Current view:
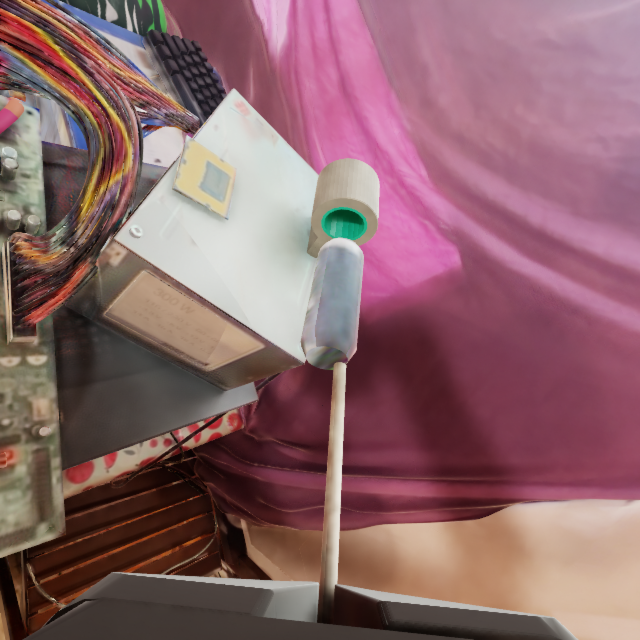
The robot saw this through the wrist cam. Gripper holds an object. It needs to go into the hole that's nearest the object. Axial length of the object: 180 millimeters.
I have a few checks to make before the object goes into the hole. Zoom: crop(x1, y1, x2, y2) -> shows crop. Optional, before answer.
crop(150, 140, 460, 450)
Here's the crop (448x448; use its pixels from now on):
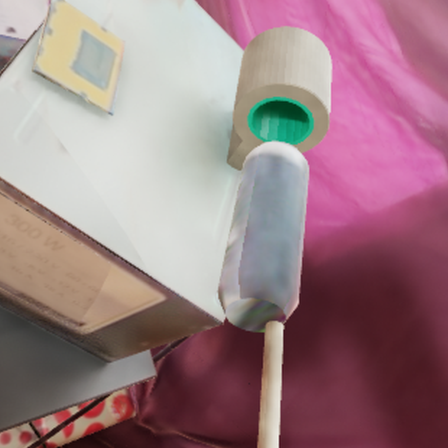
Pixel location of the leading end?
[277, 160]
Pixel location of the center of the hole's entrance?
[280, 122]
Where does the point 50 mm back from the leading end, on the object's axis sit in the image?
[264, 277]
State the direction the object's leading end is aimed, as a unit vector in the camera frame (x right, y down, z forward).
[0.11, -0.77, 0.63]
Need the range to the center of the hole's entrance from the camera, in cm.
21.7 cm
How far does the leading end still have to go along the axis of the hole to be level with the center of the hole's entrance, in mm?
34.0 mm
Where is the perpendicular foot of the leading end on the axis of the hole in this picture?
[274, 189]
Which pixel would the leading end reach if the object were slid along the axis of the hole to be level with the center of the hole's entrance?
[284, 92]
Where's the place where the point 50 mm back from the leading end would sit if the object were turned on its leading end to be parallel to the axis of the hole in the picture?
[264, 290]
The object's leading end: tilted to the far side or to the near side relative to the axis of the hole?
Far side
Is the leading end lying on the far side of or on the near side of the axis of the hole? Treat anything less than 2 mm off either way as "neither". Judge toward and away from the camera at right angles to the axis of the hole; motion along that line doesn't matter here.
Near side
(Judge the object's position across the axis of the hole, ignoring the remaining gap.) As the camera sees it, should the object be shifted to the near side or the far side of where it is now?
the far side
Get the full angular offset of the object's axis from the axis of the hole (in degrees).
8°
